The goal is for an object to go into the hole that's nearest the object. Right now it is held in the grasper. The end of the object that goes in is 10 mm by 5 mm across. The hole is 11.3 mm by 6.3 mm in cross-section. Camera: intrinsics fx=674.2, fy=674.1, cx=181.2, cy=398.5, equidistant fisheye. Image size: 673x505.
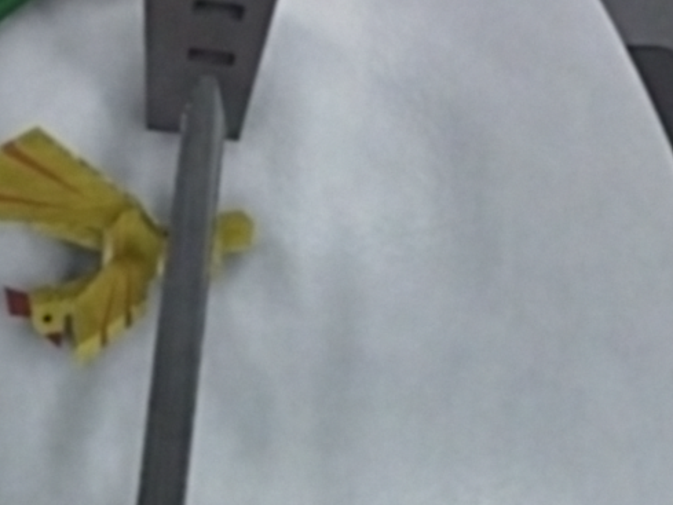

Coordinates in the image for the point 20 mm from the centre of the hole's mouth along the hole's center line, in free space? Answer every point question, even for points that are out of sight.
x=202, y=127
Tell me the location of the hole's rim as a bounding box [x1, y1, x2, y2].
[187, 47, 236, 67]
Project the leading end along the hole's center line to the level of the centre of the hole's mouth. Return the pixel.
x=211, y=65
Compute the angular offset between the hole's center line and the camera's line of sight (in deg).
56
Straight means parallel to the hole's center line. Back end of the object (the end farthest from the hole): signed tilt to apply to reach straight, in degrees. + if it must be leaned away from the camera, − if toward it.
3°
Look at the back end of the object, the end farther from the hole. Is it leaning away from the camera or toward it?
Toward it
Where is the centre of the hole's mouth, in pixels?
x=211, y=57
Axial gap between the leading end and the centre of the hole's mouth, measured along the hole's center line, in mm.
4.1 mm
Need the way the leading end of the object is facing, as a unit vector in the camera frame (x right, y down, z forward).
[0.11, -0.98, 0.13]
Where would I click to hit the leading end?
x=209, y=79
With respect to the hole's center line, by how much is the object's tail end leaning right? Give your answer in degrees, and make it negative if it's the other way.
0
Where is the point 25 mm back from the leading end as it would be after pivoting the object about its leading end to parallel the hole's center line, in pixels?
x=198, y=169
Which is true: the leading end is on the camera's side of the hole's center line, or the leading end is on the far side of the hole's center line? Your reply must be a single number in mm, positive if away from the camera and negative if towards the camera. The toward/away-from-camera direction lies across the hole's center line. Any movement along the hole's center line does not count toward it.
3.9
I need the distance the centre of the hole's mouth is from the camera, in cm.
16.9 cm
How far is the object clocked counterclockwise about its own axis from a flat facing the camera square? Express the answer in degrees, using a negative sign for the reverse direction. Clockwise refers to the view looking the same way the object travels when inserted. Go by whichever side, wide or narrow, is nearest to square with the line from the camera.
4
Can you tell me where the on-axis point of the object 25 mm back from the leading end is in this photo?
x=199, y=167
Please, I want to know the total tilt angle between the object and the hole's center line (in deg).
3
